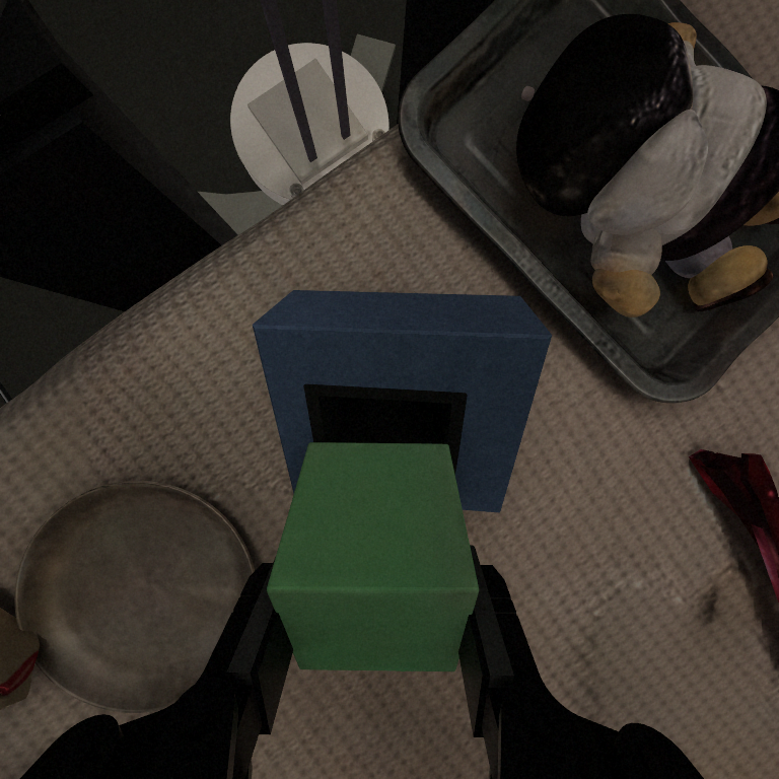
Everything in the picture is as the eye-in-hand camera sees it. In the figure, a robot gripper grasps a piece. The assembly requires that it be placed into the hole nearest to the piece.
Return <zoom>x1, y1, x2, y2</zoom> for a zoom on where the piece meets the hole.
<zoom>190, 220, 630, 660</zoom>
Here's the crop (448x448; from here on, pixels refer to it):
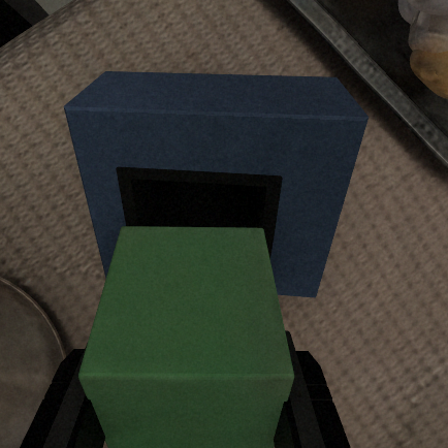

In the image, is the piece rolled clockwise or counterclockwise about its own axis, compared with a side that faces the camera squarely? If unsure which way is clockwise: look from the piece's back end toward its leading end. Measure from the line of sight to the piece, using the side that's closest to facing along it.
Counterclockwise

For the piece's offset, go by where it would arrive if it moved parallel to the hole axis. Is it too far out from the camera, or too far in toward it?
Too far out from the camera, 7.1 mm.

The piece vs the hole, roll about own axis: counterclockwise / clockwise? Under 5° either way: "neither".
neither
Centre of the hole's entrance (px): x=198, y=233
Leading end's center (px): x=194, y=273
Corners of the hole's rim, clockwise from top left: x=130, y=178, x=267, y=186, x=255, y=278, x=144, y=270
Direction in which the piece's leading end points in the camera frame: [0.02, -0.55, 0.84]
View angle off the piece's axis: 50.3°

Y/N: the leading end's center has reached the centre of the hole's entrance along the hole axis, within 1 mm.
No
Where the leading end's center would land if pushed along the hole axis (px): x=198, y=245
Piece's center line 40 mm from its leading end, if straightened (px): x=178, y=384
